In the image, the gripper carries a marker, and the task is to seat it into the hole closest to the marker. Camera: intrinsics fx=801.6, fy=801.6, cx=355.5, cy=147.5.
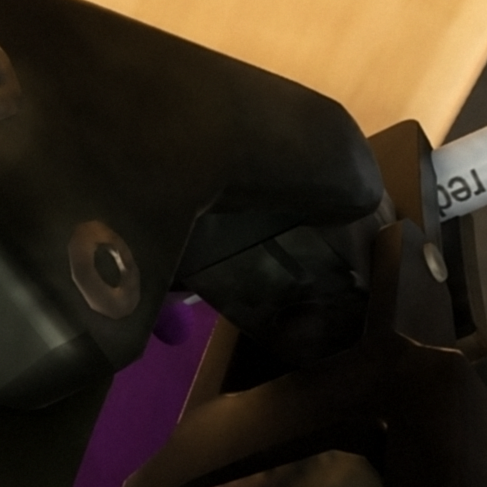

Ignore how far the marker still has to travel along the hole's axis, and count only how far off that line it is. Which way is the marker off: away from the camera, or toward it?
away
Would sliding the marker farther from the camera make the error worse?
Yes
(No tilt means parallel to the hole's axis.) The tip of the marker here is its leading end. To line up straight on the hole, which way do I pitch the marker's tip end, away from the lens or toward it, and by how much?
Away from the lens, 3°
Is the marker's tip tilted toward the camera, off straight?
Yes.
